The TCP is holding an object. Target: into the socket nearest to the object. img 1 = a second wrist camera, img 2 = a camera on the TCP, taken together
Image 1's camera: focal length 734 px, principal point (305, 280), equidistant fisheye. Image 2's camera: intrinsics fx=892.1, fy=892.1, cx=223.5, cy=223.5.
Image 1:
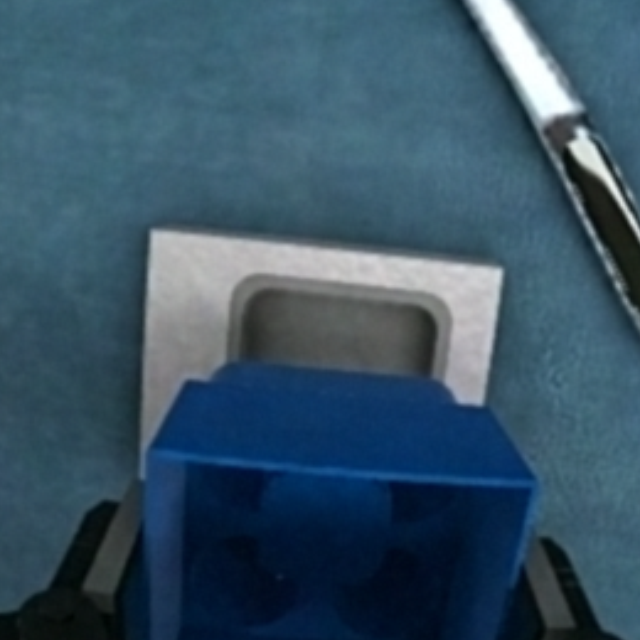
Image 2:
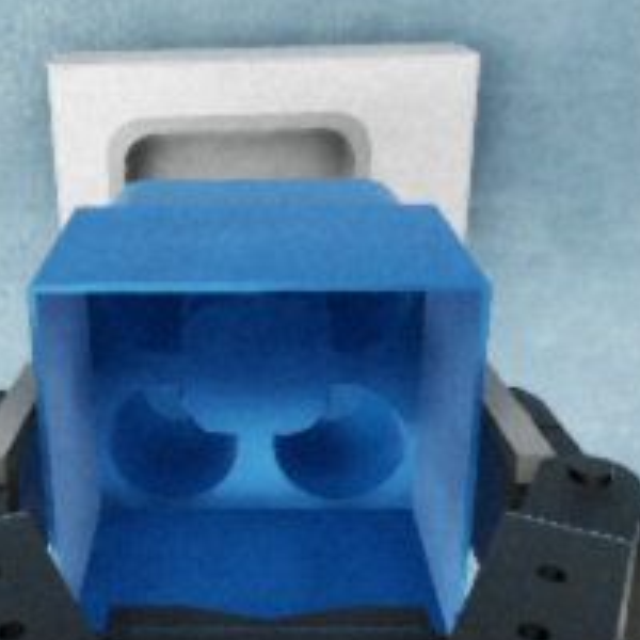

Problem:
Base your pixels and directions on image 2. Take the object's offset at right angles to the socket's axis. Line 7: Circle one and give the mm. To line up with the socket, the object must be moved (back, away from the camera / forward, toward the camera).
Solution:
Back, away from the camera, 5.8 mm

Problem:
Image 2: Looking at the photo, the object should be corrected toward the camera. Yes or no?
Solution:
No

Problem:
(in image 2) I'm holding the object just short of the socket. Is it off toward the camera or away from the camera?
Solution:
It's off toward the camera.

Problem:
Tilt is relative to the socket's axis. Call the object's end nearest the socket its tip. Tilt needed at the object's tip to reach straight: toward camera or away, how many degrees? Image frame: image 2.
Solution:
Toward, 2.2°

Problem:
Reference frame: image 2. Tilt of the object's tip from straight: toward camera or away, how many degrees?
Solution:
Away, 2.2°

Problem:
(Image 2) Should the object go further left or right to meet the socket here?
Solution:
right

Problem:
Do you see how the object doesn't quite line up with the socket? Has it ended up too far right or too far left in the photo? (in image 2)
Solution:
It's ended up too far left.

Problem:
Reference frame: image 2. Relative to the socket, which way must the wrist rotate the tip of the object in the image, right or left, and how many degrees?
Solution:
Left, 5.4 degrees

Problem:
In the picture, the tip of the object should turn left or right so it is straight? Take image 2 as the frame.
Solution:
left

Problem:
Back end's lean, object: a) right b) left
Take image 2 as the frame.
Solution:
b
